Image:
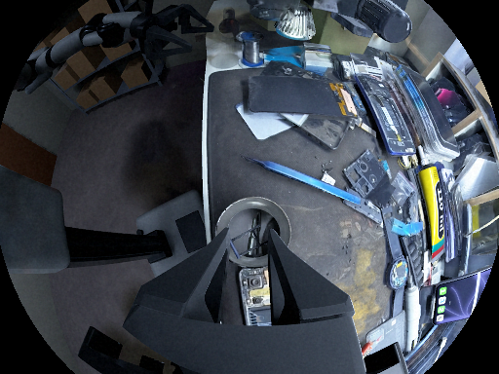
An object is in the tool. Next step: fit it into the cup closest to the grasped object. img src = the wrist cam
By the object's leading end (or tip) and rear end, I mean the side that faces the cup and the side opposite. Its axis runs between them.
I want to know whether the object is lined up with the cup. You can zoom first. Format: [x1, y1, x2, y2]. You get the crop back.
[170, 140, 340, 310]
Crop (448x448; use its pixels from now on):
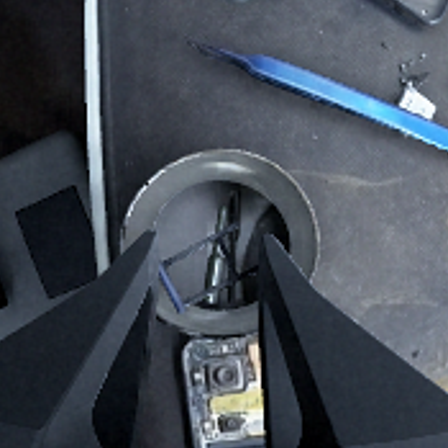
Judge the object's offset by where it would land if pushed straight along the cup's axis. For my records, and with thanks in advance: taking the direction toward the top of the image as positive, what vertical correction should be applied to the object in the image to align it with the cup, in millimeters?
+6.3 mm
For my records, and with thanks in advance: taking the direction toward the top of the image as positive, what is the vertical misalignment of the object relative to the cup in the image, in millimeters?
-6.3 mm
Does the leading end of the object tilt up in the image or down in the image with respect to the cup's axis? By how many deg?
Can't tell exactly from this view: somewhere between 23° up and 43° down. I'd look again from closer, or from another side.
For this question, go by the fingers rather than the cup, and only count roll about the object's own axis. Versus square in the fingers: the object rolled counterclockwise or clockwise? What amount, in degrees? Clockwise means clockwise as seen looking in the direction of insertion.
30° counterclockwise
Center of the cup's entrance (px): [219, 245]
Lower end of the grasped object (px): [208, 267]
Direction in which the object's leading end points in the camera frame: [0.01, 0.47, 0.88]
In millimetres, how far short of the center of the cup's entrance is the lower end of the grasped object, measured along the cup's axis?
Unclear from nearly end-on: roughly 0 to 9 mm. A look from the side would settle it.
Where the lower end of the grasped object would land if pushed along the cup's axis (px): [209, 267]
